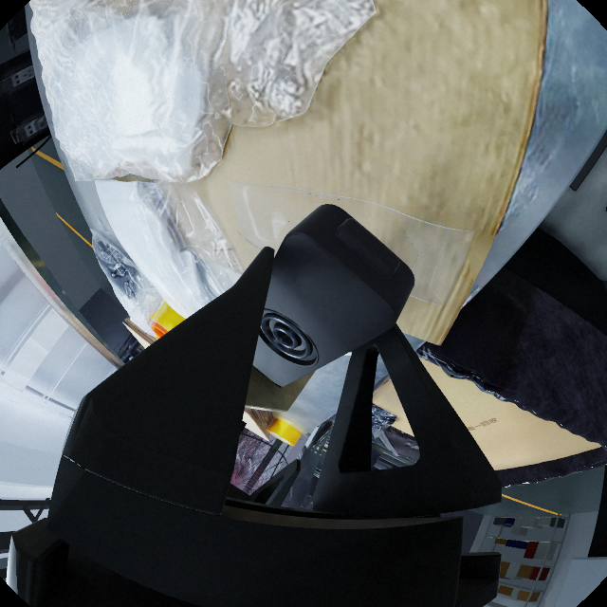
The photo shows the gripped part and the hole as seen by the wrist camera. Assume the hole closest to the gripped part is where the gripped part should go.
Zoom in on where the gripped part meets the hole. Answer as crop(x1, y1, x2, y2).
crop(180, 210, 430, 460)
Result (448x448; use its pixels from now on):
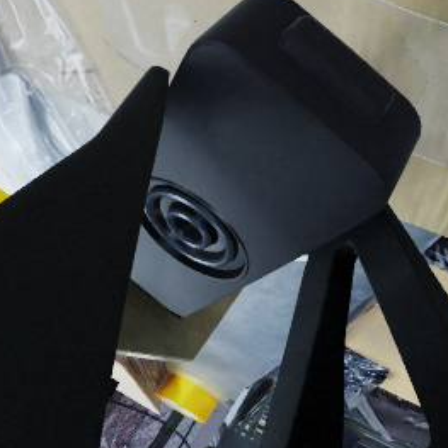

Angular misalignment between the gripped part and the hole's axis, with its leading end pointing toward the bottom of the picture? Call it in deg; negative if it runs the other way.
1

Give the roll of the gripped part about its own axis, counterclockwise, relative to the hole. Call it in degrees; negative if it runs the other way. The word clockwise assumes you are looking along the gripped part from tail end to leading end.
-1

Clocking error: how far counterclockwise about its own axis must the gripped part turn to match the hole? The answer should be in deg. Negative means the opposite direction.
1

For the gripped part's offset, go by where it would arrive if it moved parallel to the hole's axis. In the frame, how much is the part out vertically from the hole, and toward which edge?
3 mm, toward the bottom edge

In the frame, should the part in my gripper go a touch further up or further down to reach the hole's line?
up

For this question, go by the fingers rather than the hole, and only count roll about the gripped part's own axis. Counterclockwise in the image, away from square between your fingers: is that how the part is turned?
No

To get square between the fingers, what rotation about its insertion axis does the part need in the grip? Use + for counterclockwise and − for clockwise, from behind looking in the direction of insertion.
22°

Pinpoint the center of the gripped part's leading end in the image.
(150, 264)

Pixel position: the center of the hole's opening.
(150, 262)

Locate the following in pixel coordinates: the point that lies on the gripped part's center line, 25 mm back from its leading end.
(168, 246)

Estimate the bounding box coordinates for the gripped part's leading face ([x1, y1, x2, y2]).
[97, 214, 203, 315]

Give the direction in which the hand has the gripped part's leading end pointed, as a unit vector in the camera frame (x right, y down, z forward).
[-0.36, 0.41, 0.84]

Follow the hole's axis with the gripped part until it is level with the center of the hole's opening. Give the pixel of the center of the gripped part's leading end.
(146, 268)

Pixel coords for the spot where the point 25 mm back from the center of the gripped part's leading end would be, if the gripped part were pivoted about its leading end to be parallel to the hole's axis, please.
(168, 247)
